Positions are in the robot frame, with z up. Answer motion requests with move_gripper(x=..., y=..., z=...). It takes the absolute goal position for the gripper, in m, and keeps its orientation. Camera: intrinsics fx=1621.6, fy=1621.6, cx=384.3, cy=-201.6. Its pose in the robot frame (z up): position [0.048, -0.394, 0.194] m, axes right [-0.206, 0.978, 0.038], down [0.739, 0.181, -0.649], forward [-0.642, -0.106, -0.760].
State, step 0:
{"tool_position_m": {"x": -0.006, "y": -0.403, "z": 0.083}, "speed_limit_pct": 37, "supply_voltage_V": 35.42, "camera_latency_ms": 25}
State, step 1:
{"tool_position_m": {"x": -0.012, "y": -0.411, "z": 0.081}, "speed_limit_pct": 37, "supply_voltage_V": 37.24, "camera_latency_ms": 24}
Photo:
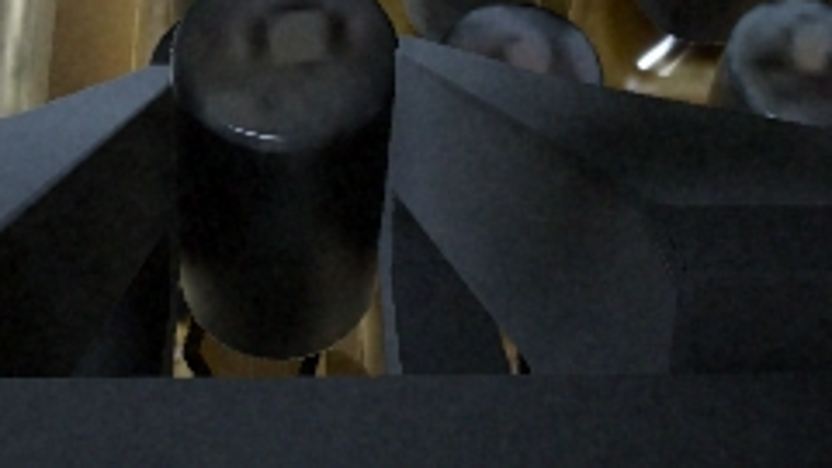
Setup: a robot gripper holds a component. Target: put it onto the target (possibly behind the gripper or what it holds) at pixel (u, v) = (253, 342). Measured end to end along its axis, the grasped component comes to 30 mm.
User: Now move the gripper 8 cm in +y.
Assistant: move_gripper(x=-0.012, y=-0.331, z=0.081)
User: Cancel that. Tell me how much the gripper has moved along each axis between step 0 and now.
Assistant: {"x": -0.006, "y": -0.008, "z": -0.002}
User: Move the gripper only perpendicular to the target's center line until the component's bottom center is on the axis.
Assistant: move_gripper(x=-0.009, y=-0.412, z=0.081)
